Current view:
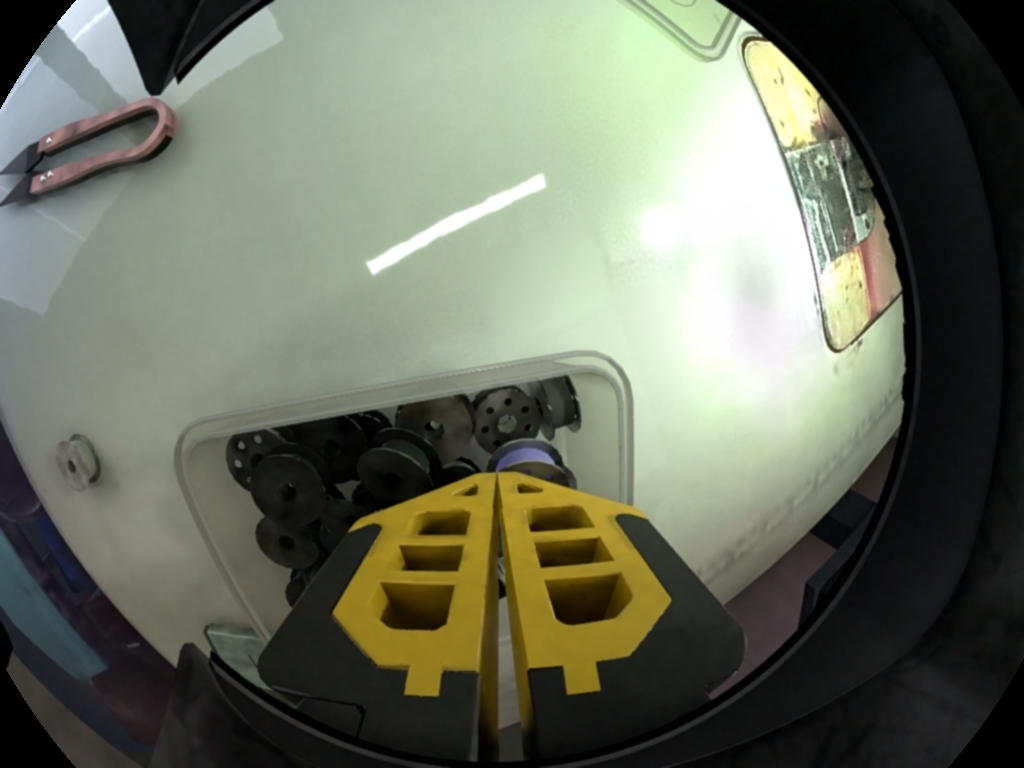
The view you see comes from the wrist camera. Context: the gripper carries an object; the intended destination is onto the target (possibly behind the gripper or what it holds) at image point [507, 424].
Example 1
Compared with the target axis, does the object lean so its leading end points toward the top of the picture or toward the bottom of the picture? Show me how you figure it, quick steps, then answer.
Leading end at (525, 468)
10 mm back along its center line: (529, 495)
If it were straight, that would be at (536, 485)
The difference has a component of 10.1 px toward the bottom of the picture
At about 3.49 px/mm, that's 10.1 / 3.49 = 2.9 mm
Its rear end leans asin(2.9 / 10) = 17° that way, so its leading end points toward the top of the picture
Answer: Up

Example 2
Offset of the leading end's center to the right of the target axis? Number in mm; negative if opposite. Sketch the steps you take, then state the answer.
Leading end at (525, 468), target at (507, 424)
Gap along the axis ≈ 14.7 mm
Pushed straight on, it lands at (511, 448)
Its miss has a component of 4.2 px to the right
Scale that way ≈ 3.26 px/mm
Offset = 4.2 / 3.26 = 1.3 mm
Answer: 1.3

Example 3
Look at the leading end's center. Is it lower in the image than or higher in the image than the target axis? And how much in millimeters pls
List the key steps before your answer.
Leading end at (525, 468), target at (507, 424)
Gap along the axis ≈ 14.7 mm
Pushed straight on, it lands at (511, 448)
Its miss has a component of 25.2 px toward the bottom of the picture
Scale that way ≈ 3.12 px/mm
Offset = 25.2 / 3.12 = 8.1 mm
Answer: 8.1 mm lower

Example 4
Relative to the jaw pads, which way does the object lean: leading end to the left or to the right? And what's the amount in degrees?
Can't tell exactly from this view: probably between 7° left and 22° right. I'd look again from closer, or from another side.

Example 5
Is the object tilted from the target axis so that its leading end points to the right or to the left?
Right

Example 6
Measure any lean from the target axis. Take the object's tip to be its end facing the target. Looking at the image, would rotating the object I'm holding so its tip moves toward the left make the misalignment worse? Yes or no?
No
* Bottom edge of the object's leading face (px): (523, 495)
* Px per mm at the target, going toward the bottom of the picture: 3.2
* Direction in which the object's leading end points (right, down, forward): [-0.08, -0.50, 0.86]
